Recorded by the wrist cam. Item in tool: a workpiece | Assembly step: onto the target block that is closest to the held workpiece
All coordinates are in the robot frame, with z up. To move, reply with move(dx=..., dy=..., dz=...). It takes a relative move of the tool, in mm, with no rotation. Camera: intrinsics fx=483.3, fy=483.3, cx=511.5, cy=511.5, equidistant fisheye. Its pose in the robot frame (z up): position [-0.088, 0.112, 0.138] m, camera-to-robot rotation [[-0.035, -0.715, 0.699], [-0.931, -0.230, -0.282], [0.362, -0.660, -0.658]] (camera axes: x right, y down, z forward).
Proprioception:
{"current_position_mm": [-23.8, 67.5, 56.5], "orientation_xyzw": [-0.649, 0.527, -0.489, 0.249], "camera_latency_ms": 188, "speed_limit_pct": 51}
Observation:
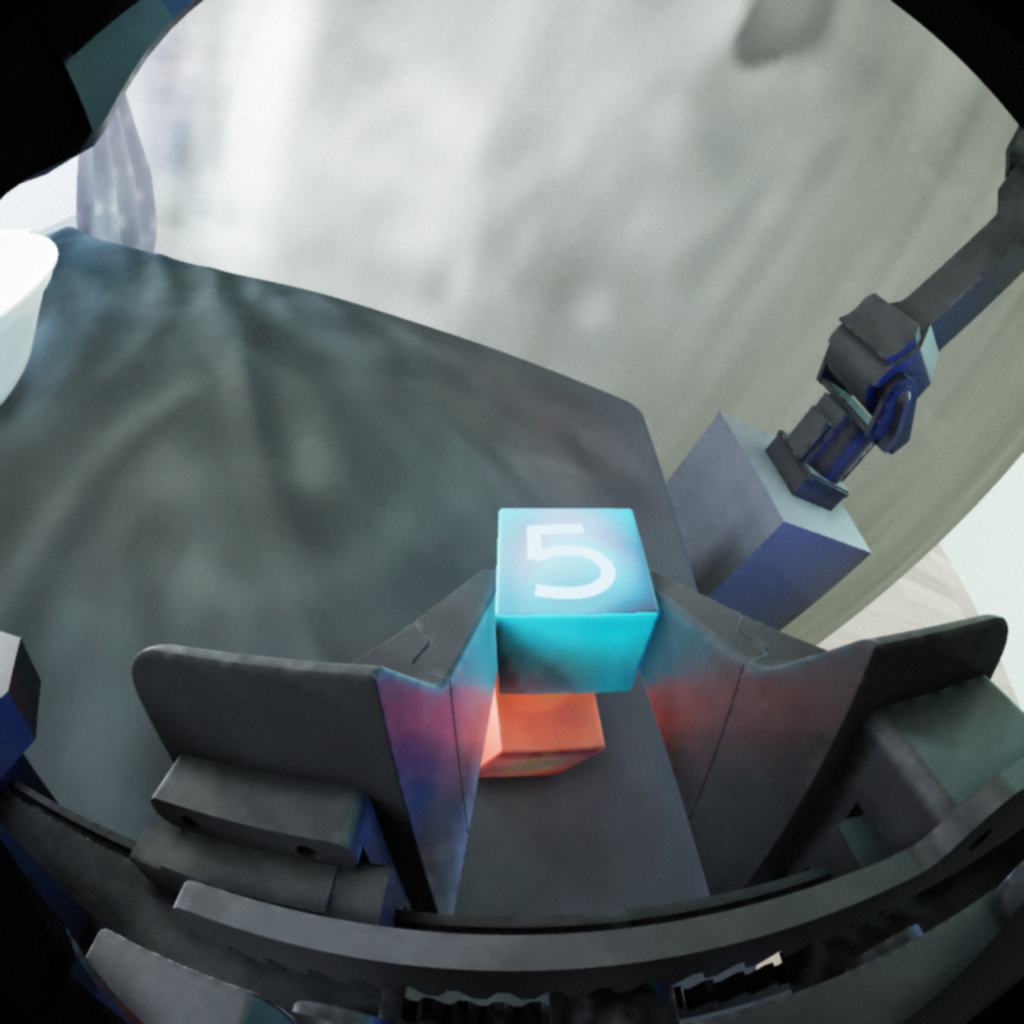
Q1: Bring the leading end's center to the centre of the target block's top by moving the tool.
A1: move(dx=-8.1, dy=-3.3, dz=-16.3)
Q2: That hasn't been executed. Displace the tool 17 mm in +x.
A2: move(dx=17.0, dy=0.0, dz=0.0)
